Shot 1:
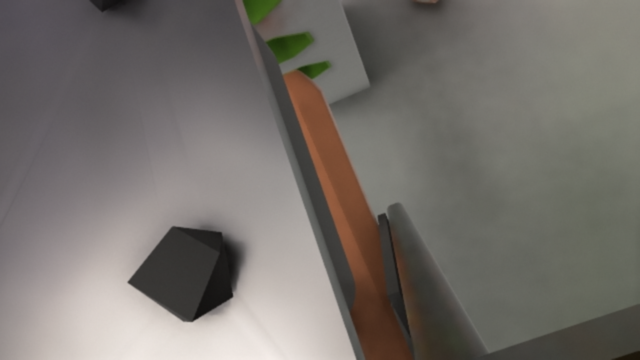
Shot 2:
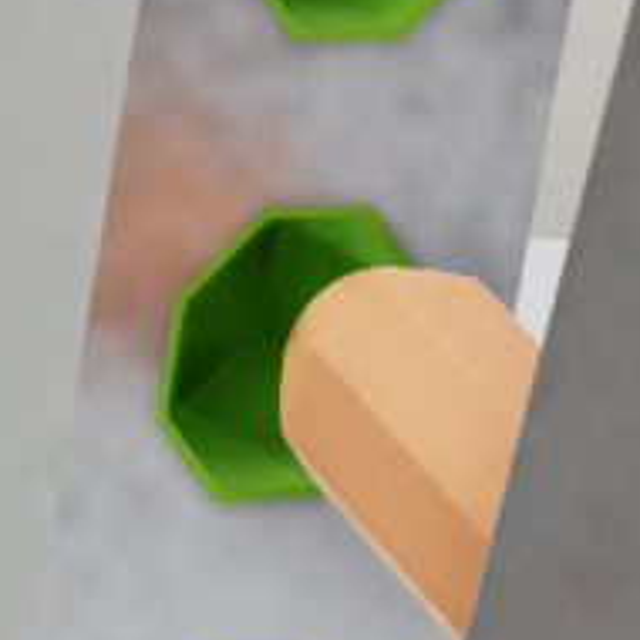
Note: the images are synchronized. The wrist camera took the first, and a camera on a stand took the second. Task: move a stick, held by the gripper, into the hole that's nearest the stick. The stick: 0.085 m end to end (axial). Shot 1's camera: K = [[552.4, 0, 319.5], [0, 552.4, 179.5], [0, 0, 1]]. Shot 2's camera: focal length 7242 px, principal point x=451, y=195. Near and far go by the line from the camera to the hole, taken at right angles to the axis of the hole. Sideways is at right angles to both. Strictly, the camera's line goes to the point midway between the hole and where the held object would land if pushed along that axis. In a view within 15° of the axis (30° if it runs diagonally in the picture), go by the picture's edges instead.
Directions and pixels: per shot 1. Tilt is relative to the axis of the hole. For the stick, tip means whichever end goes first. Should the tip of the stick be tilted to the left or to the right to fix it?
The tip should be tilted to the right.
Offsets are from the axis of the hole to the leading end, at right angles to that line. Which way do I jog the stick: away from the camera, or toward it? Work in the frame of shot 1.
away
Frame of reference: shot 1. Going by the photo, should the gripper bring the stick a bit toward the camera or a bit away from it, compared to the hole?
A bit away from the camera, 4 mm.
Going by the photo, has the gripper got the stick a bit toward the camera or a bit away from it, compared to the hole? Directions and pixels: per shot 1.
A bit toward the camera, 4 mm.
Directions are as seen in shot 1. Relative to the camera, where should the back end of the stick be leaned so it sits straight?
Toward the camera
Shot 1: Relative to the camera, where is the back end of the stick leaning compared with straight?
Away from the camera
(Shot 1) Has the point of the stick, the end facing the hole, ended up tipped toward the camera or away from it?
Toward the camera
